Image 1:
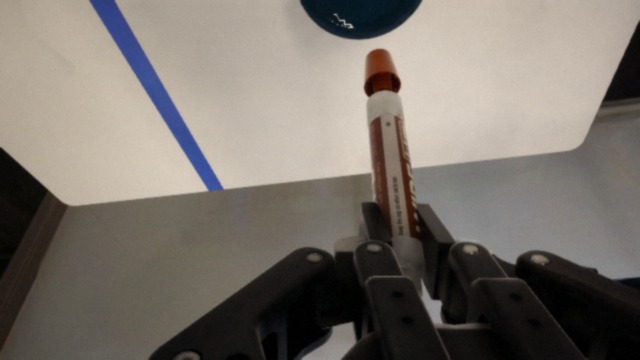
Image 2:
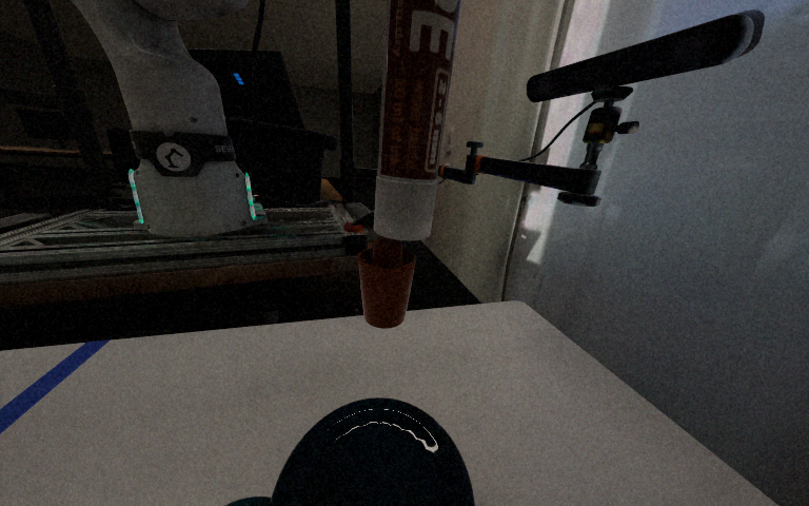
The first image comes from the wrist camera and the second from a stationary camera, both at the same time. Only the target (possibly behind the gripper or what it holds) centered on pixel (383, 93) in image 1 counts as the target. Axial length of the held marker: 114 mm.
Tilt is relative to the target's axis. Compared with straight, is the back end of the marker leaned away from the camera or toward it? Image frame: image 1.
Away from the camera

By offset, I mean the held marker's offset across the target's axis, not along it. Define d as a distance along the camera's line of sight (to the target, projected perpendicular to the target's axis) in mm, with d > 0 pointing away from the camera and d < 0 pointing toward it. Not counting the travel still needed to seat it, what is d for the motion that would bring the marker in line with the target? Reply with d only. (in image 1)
-4.3

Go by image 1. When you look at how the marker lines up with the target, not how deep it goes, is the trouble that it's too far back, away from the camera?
Yes

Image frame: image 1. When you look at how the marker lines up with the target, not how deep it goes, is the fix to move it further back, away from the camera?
No
